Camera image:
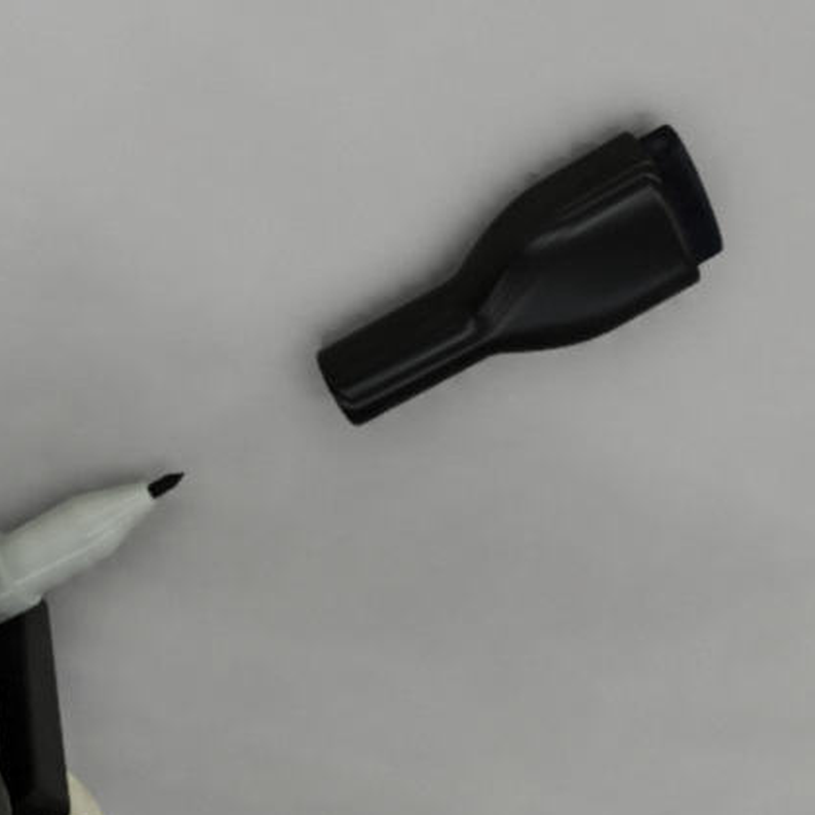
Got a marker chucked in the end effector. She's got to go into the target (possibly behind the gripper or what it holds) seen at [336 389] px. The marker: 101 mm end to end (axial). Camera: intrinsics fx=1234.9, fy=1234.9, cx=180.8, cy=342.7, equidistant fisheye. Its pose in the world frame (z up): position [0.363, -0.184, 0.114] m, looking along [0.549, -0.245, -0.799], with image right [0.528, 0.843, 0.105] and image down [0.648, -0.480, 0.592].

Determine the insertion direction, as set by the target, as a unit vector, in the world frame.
[0.00, 1.00, 0.01]
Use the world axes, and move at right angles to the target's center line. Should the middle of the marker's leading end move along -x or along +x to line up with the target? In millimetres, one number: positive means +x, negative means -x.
-2.6
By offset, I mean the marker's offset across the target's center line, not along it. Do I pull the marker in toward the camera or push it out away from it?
Pull it in toward the camera, 3.8 mm.
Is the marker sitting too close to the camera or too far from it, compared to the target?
Too far
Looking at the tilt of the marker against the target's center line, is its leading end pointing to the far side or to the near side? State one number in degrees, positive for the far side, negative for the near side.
2.4
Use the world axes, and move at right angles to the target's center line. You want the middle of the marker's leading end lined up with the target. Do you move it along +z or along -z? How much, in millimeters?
+z, 2.7 mm
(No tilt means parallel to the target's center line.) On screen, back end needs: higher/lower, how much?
Higher, 1.9°
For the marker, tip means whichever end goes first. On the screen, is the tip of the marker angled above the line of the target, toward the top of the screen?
Yes
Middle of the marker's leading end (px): [185, 472]
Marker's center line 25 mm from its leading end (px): [22, 565]
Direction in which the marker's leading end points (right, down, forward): [0.84, -0.51, -0.21]
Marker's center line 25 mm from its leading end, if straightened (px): [22, 557]
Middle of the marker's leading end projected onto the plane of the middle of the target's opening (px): [342, 388]
